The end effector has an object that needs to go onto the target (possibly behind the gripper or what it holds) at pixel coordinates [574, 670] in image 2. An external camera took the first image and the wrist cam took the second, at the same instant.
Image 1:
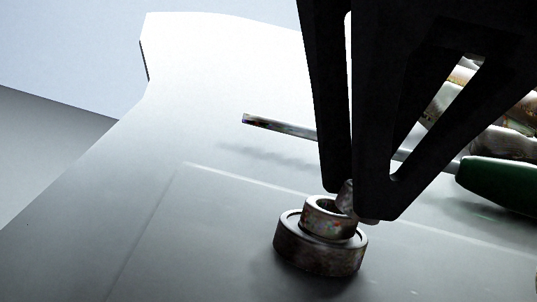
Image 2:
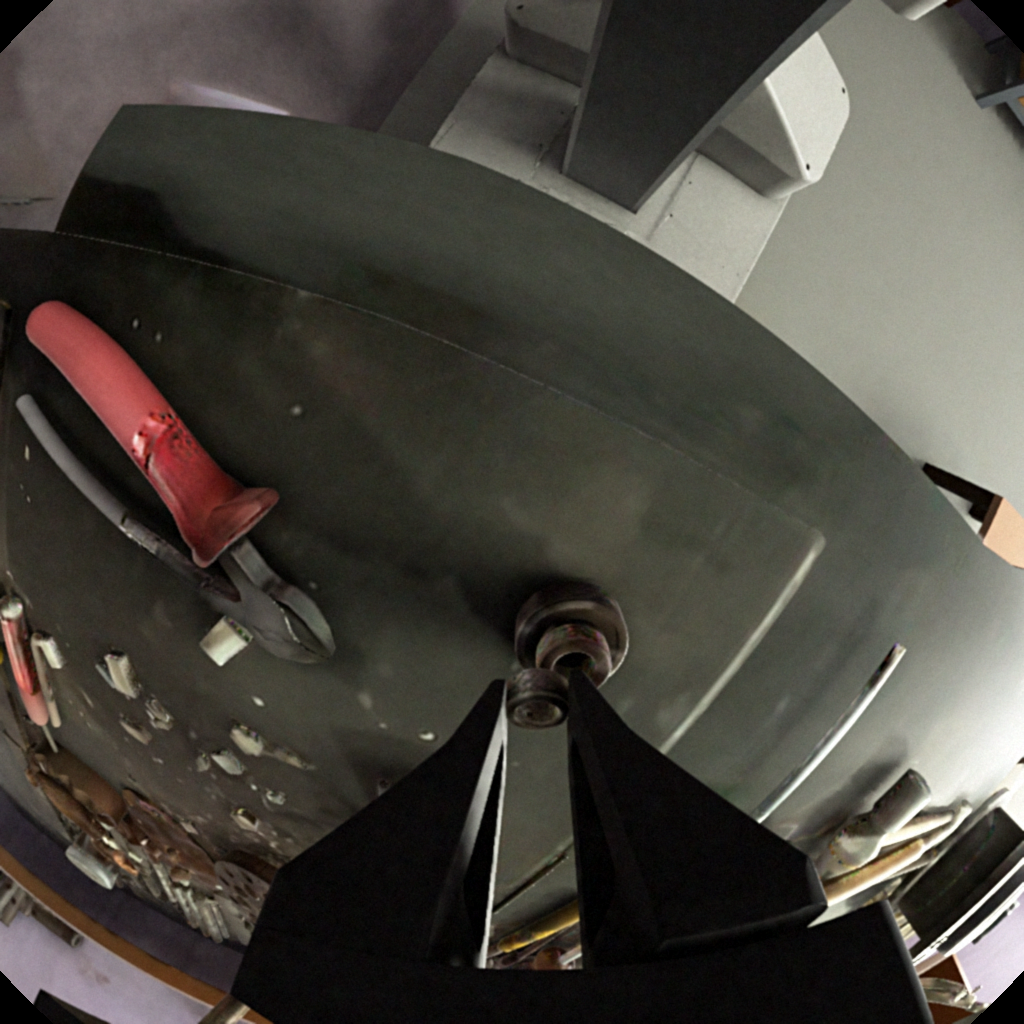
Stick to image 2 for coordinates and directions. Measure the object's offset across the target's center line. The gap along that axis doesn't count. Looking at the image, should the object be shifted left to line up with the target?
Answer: No

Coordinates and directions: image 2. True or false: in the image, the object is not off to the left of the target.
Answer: False

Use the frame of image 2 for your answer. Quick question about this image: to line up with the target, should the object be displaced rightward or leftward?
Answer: It should be displaced rightward.

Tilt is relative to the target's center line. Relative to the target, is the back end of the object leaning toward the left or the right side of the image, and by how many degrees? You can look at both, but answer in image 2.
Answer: Toward the left side, 2 degrees

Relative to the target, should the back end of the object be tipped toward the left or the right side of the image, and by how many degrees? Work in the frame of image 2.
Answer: Toward the right side, 2 degrees

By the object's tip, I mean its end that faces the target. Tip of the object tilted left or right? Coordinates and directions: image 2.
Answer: Right

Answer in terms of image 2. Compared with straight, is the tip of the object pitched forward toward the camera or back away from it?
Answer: The tip is pitched forward toward the camera.

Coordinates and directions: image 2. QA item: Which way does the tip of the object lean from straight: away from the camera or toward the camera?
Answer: The tip leans 11° toward the camera.

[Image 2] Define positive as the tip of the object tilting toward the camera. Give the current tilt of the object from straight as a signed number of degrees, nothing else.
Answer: 11

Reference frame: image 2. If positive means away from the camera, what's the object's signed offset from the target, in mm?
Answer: +2.3 mm
